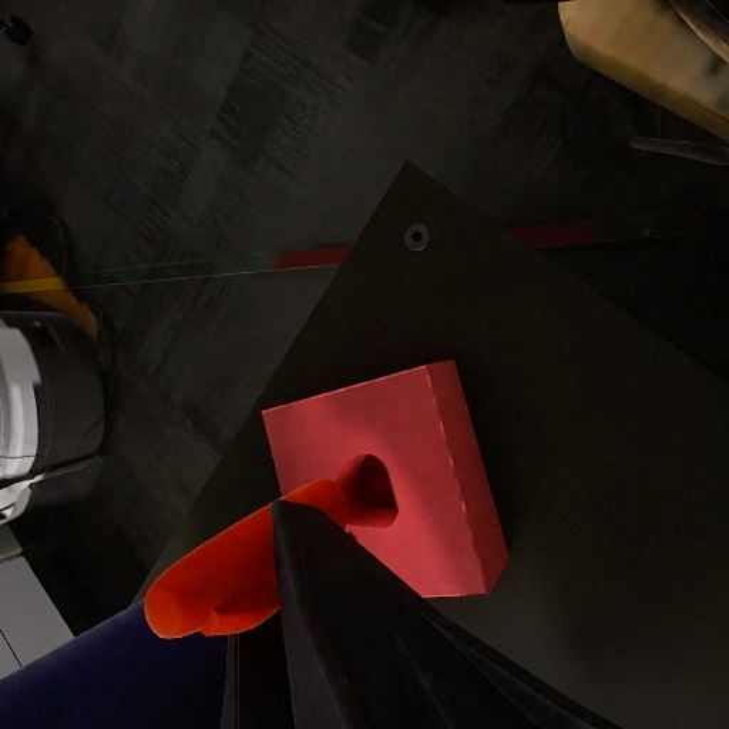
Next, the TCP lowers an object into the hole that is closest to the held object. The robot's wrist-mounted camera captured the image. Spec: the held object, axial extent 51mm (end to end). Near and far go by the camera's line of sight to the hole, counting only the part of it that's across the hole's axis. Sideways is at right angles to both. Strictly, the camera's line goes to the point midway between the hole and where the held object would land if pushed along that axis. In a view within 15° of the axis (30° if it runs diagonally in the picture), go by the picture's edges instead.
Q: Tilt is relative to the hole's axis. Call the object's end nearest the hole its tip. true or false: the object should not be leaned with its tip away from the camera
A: false
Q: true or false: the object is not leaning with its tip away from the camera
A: true
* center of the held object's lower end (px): (323, 517)
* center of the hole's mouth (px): (363, 492)
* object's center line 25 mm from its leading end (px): (258, 557)
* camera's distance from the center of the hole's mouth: 16.3 cm
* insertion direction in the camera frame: [0.47, -0.07, 0.88]
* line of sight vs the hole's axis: 34 degrees
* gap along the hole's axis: 23 mm
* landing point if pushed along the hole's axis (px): (363, 493)
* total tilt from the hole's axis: 5 degrees
